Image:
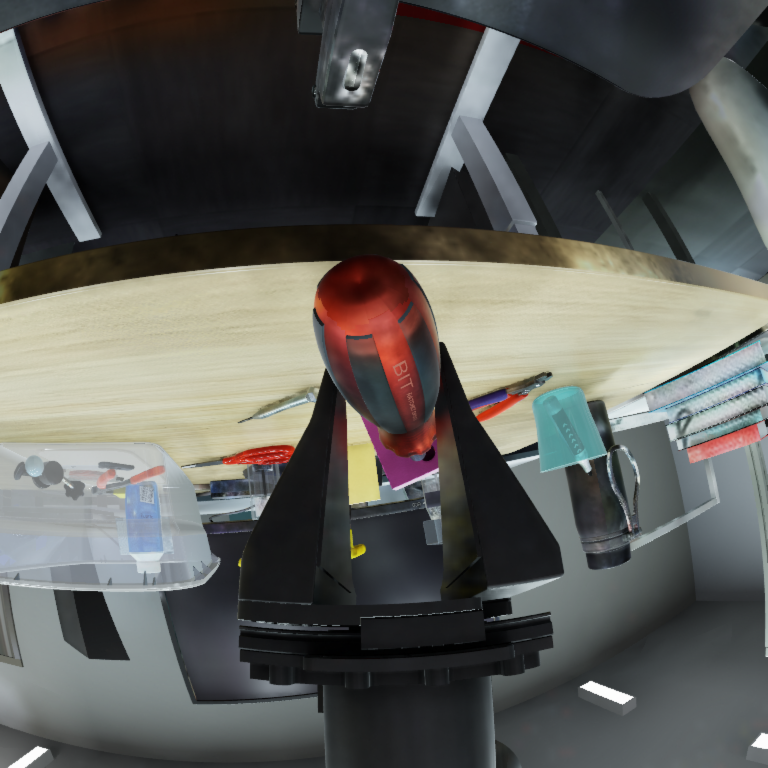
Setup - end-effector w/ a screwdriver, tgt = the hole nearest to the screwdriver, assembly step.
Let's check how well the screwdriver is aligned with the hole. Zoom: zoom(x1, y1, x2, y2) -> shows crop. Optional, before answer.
zoom(370, 400, 470, 500)
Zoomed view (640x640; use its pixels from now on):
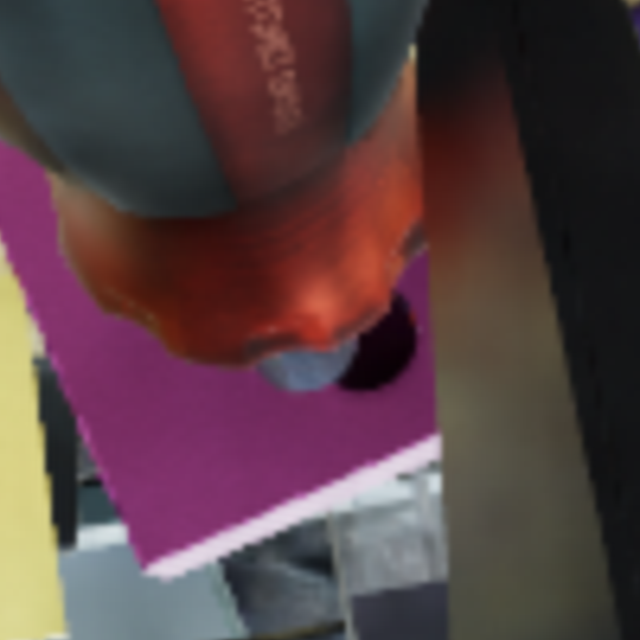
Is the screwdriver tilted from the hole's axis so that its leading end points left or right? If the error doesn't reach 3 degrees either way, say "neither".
neither
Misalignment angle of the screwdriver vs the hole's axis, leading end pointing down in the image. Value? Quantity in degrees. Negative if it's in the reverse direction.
+5
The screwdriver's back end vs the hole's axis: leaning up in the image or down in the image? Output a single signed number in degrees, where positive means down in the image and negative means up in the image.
-5
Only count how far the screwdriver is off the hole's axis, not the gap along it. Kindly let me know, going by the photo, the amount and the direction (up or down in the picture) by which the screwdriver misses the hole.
Down, 2 mm
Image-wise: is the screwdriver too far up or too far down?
Too far down
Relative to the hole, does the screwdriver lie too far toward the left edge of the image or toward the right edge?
It lies too far toward the left edge.
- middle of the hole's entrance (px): (360, 334)
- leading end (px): (301, 338)
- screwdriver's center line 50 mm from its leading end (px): (250, 185)
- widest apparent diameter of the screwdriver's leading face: 113 px
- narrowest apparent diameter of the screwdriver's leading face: 109 px
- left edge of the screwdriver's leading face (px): (245, 339)
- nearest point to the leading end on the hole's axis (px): (353, 313)
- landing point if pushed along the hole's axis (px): (312, 357)
